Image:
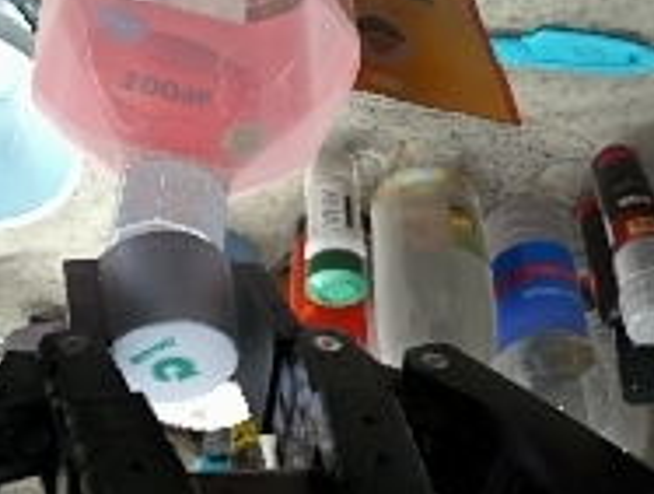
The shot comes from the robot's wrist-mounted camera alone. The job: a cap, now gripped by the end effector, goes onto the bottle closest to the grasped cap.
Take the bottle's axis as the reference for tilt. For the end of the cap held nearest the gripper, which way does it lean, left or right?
right

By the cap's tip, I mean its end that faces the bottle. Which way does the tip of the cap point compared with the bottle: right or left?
Left

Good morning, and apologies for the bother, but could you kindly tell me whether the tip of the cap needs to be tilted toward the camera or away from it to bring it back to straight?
Toward

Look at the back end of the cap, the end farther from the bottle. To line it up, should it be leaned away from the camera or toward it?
Away

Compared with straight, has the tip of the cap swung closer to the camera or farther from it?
farther
